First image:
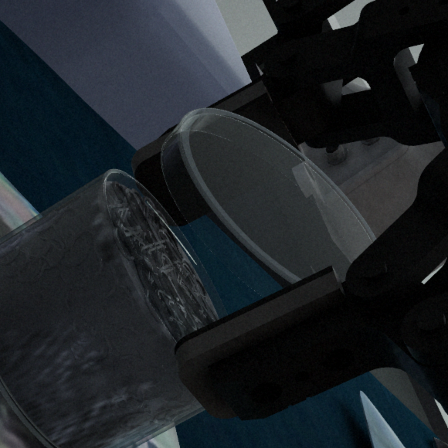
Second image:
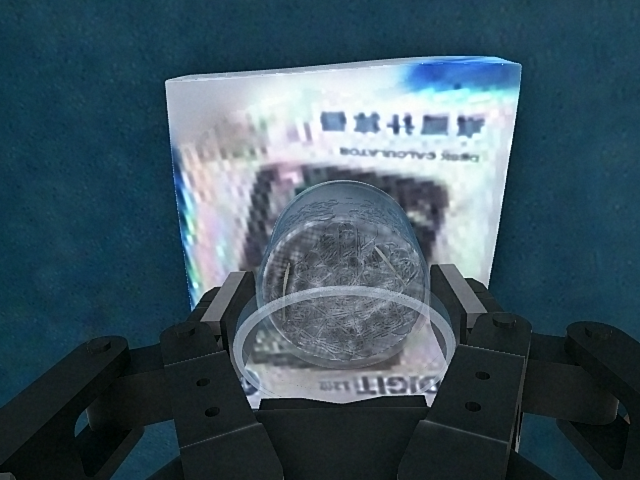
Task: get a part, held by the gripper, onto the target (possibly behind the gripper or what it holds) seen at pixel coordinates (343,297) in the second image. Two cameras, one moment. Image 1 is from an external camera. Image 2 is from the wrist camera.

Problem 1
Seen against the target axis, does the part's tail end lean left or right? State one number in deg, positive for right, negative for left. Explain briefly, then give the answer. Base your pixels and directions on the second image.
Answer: Leading end at [343, 338]
10 mm back along its center line: [344, 370]
If it were straight, that would be at [343, 360]
The difference has a component of 0.7 px right
At about 3.81 px/mm, that's 0.7 / 3.81 = 0.2 mm
Its tail end leans asin(0.2 / 10) = 1° that way, so its leading end points left
Final answer: 1
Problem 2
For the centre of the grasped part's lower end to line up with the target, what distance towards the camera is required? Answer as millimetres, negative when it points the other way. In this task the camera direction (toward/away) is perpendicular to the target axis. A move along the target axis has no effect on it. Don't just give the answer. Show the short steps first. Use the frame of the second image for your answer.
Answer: The second image: leading end at [343, 338], target at [343, 297]
The first image: leading end at [269, 226], target at [179, 278]
Let g be the gap along the axis, d the offset away from the second image's camera, and s the offset to the right in the second image
s ≈ -0.2 mm
In the second image it looks 11.3 mm out along the axis: 0.49 g + 0.87 d = 11.3
In the first image it looks 23.0 mm out along the axis: 0.97 g - 0.16 d - 0.2 s = 23.0
Solving: g = 23.6 mm, d = -0.3 mm
Final answer: -0.3
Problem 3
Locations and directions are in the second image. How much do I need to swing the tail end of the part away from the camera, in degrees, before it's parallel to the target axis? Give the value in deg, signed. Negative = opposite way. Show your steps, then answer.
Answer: If it were straight, the part would be seen about 34° from end-on
It's seen about 55° from end-on
Its tail end leans 55 - 34 = 21° farther from the camera, so its leading end points closer to the camera
Final answer: -21
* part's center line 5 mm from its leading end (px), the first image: [283, 210]
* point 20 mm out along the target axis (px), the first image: [254, 234]
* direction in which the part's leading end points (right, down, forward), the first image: [-0.59, 0.61, 0.53]
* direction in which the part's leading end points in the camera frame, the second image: [0.01, -0.69, 0.72]
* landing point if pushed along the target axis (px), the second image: [342, 297]
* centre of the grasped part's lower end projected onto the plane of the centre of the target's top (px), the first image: [179, 278]
